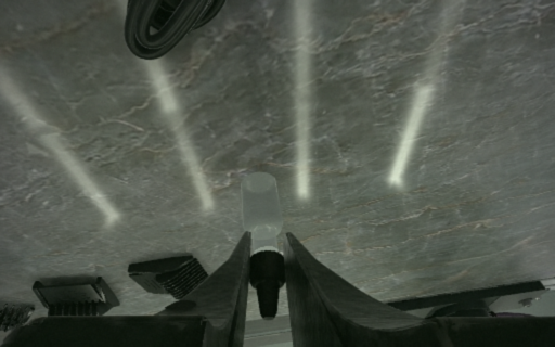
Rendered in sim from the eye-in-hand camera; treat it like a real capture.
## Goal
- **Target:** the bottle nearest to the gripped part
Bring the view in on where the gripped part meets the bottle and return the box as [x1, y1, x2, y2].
[190, 200, 320, 330]
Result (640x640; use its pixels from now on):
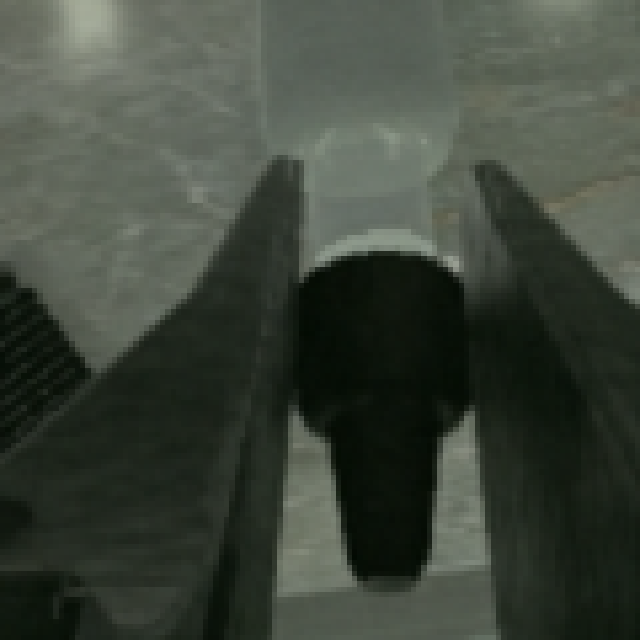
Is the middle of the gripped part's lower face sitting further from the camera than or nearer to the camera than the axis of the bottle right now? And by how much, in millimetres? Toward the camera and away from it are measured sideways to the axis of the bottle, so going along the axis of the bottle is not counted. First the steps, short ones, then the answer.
Leading end at (380, 290), bottle at (375, 260)
Gap along the axis ≈ 5.4 mm
Pushed straight on, it lands at (374, 236)
Its miss has a component of 24.1 px nearer to the camera
Scale that way ≈ 5.09 px/mm
Offset = 24.1 / 5.09 = 4.7 mm
So: 4.7 mm nearer
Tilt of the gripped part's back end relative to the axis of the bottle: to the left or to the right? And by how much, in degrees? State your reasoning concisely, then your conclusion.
Leading end at (380, 290)
20 mm back along its center line: (387, 515)
If it were straight, that would be at (403, 515)
The difference has a component of 16.7 px to the left
At about 12.21 px/mm, that's 16.7 / 12.21 = 1.4 mm
Its back end leans asin(1.4 / 20) = 4° that way, so its leading end points to the right
So: 4 degrees left
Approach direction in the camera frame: [-0.12, -0.74, 0.66]
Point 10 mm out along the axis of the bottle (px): (385, 360)
